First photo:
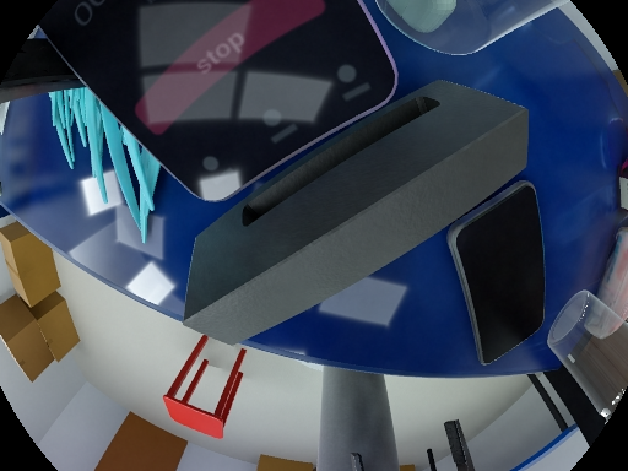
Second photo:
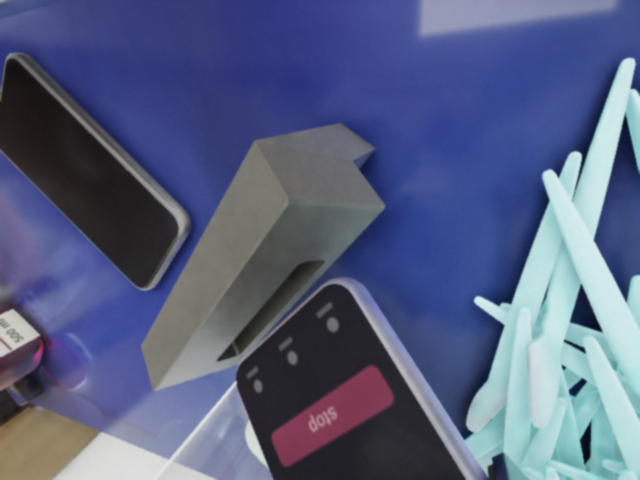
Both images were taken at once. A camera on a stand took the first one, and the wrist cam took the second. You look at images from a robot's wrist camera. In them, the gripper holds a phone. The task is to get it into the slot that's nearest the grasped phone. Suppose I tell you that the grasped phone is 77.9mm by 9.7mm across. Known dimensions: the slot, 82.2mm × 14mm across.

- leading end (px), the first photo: (299, 148)
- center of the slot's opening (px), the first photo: (338, 152)
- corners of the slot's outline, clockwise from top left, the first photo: (242, 207), (420, 95), (444, 103), (242, 229)
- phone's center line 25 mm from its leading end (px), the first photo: (252, 87)
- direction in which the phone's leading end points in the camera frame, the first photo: [0.51, 0.57, 0.64]
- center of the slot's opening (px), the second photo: (264, 317)
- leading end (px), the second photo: (284, 322)
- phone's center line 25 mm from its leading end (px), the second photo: (313, 379)
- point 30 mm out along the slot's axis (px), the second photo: (294, 382)
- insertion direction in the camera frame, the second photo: [-0.46, -0.78, 0.43]
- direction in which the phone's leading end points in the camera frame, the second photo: [-0.48, -0.77, 0.43]
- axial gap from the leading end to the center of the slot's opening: 8.6 mm
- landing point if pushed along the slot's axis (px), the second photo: (276, 304)
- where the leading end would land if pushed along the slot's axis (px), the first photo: (312, 168)

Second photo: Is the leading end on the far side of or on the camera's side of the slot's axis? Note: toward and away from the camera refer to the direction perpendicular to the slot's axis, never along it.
camera's side

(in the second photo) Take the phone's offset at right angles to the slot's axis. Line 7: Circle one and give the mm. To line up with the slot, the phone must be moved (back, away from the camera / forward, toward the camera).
Back, away from the camera, 7.6 mm

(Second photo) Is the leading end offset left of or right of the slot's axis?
right

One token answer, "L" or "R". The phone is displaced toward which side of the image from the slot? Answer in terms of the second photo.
R

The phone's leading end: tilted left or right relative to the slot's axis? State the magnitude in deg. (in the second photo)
1° left

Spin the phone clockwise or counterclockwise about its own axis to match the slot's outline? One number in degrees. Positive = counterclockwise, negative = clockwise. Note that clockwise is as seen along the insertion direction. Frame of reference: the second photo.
+8

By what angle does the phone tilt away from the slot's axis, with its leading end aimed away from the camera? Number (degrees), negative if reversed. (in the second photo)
0
